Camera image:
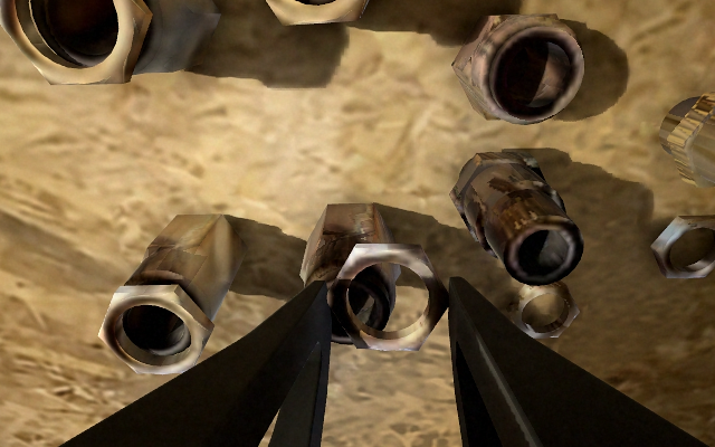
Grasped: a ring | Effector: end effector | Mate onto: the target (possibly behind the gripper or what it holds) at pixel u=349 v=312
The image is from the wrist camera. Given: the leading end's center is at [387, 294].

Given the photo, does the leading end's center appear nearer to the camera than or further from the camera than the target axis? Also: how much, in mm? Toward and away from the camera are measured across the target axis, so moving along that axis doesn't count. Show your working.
Leading end at [387, 294], target at [349, 312]
Gap along the axis ≈ 6.4 mm
Pushed straight on, it lands at [386, 280]
Its miss has a component of 30.1 px nearer to the camera
Scale that way ≈ 3.35 px/mm
Offset = 30.1 / 3.35 = 9.0 mm
Final answer: 9.0 mm nearer
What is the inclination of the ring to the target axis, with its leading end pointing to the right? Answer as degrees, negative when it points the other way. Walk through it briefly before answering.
Leading end at [387, 294]
10 mm back along its center line: [386, 313]
If it were straight, that would be at [390, 320]
The difference has a component of 3.5 px to the left
At about 4.62 px/mm, that's 3.5 / 4.62 = 0.8 mm
Its back end leans asin(0.8 / 10) = 5° that way, so its leading end points to the right
Final answer: 5
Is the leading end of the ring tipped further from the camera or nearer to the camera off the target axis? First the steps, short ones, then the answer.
If it were straight, the ring would be seen about 33° from end-on
It's seen about 24° from end-on
Its back end leans 33 - 24 = 9° nearer to the camera, so its leading end points further from the camera
Final answer: Further
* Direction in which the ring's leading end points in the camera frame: [0.08, -0.26, 0.96]
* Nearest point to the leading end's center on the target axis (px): [348, 327]
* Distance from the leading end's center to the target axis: 13.2 mm
